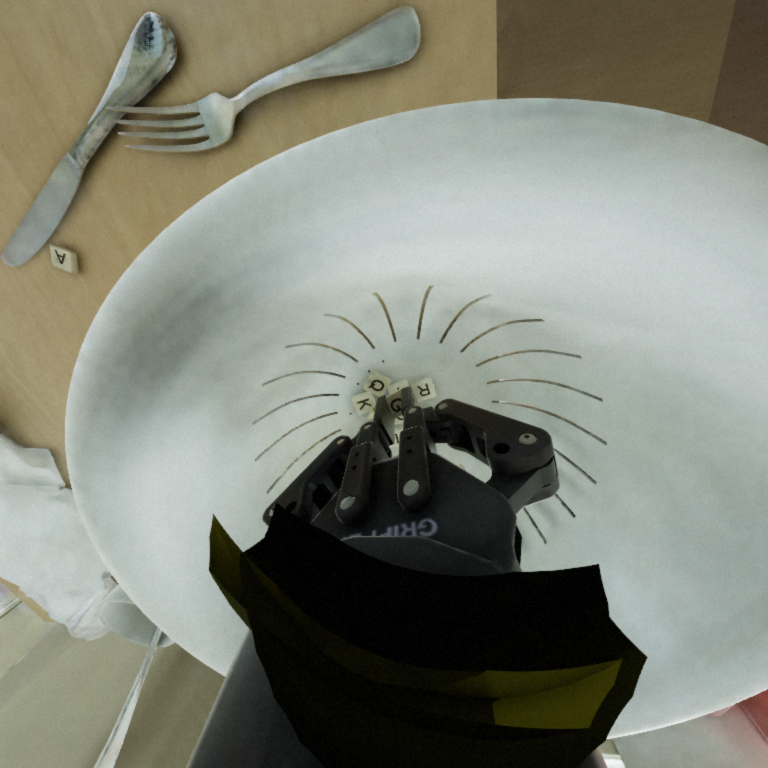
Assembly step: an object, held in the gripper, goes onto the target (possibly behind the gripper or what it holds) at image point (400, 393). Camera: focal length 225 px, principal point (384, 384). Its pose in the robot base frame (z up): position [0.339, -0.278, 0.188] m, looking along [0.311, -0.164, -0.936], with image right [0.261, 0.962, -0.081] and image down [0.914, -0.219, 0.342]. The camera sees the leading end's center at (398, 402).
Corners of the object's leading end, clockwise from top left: (382, 398), (401, 387), (414, 406), (394, 417)
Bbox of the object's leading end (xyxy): [382, 387, 414, 417]
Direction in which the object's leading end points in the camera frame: [0.13, -0.22, 0.97]
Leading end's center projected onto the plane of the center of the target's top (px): (398, 393)

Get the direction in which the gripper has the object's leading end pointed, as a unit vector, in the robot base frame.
[0.13, 0.02, -0.99]

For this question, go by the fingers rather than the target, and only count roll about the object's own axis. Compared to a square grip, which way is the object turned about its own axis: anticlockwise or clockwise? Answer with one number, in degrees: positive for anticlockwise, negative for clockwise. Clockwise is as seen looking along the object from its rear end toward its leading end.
+10

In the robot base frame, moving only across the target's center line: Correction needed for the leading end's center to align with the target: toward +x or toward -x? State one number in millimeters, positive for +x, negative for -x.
+0.4

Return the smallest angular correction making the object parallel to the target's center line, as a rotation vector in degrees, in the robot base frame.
[-1, 8, 0]

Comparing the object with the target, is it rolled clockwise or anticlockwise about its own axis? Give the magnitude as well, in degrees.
10° anticlockwise

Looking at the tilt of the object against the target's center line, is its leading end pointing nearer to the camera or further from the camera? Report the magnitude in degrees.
Unclear from this view: probably between 1° nearer and 29° further. A closer look or another angle would help.
